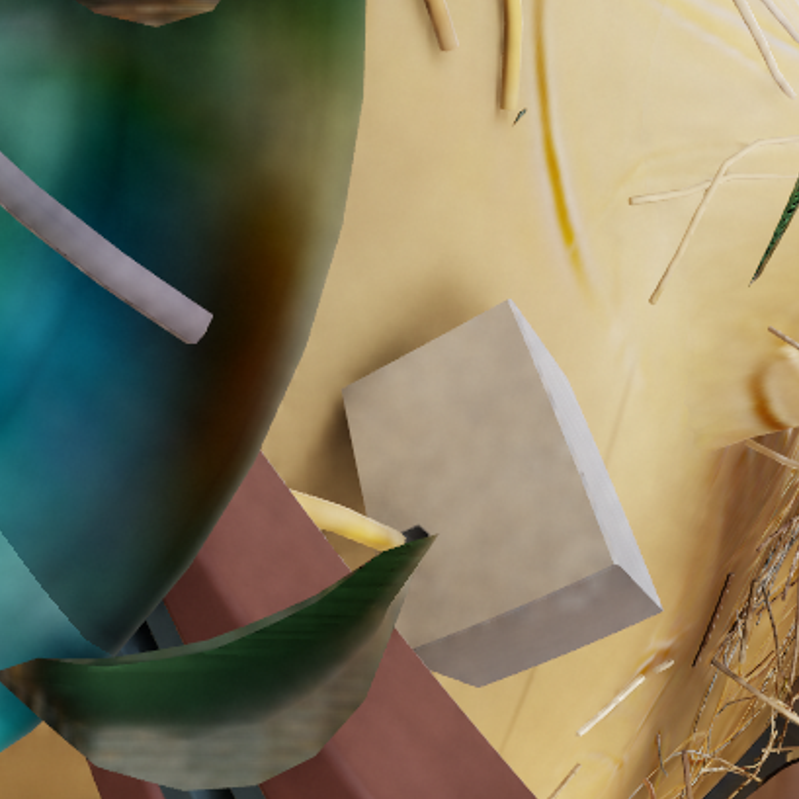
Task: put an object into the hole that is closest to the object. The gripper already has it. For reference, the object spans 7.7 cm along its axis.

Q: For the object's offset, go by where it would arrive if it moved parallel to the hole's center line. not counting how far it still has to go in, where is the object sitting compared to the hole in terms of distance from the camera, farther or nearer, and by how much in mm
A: farther, 2.4 mm

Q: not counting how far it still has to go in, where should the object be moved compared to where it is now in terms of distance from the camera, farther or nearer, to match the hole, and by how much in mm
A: nearer, 2.4 mm

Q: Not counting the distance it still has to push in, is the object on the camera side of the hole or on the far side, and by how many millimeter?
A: On the far side, 2.4 mm.

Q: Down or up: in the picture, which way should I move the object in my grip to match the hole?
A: up

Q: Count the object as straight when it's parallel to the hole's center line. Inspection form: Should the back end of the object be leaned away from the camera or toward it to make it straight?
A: The back end should be leaned 4° toward the camera.

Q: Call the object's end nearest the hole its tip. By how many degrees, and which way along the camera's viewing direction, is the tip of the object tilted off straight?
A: 4° toward the camera

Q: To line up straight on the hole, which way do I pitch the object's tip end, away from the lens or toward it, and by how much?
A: Away from the lens, 4°

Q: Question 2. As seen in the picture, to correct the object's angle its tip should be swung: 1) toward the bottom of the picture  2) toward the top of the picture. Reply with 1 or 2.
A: 1

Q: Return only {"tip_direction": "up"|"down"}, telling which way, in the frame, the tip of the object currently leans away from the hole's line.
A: {"tip_direction": "up"}

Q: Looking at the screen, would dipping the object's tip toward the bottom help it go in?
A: Yes
